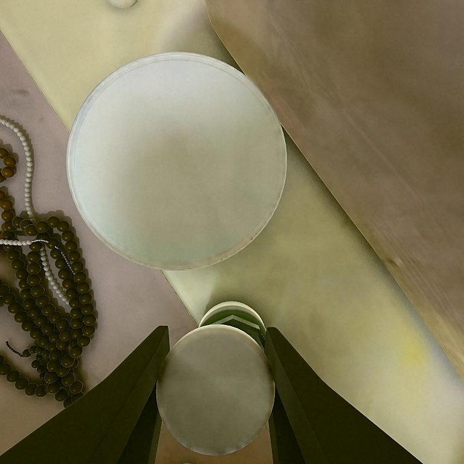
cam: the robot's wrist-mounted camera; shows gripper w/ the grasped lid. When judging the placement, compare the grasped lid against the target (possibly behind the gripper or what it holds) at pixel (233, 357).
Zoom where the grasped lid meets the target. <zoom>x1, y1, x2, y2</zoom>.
<zoom>90, 224, 330, 464</zoom>
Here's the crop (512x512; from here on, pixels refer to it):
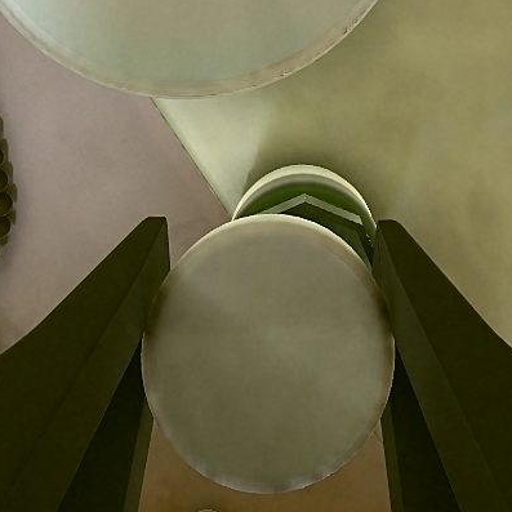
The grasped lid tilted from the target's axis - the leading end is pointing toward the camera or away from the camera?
away
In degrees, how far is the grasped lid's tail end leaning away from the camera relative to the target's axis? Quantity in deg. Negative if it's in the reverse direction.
-9
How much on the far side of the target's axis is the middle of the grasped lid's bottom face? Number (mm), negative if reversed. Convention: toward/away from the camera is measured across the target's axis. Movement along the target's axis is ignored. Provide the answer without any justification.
0
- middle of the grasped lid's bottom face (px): (270, 336)
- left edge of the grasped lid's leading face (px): (150, 339)
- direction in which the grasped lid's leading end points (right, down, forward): [-0.02, 0.19, 0.98]
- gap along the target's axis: 21 mm
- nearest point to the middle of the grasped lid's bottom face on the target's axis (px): (310, 338)
